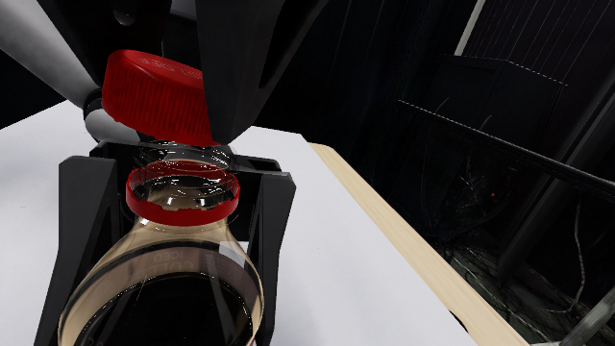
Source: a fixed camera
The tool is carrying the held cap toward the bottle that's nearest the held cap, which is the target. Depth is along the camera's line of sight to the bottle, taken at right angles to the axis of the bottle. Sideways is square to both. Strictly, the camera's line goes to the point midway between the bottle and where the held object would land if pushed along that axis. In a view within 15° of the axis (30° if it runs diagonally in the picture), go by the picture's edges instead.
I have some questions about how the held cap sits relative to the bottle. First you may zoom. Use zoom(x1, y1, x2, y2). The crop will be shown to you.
zoom(20, 0, 290, 270)
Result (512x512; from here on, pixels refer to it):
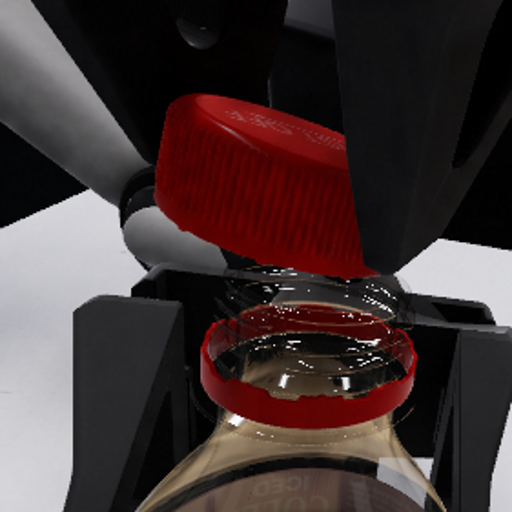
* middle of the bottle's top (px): (324, 278)
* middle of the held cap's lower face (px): (291, 229)
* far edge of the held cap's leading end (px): (297, 199)
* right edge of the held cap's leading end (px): (399, 259)
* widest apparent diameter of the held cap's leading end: 256 px
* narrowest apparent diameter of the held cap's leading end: 74 px
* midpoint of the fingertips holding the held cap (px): (301, 207)
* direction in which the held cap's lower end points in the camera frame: [-0.40, 0.85, 0.33]
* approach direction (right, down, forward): [-0.26, 0.89, 0.38]
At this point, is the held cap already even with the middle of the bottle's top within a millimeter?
no
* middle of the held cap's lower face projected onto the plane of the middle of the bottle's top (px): (288, 276)
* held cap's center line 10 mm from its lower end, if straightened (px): (296, 154)
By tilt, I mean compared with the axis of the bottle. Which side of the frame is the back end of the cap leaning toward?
Right
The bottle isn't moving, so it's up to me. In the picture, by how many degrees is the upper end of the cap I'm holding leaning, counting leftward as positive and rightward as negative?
-8.6°
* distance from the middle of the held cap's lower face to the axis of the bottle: 4.8 mm
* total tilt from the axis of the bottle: 8.8 degrees
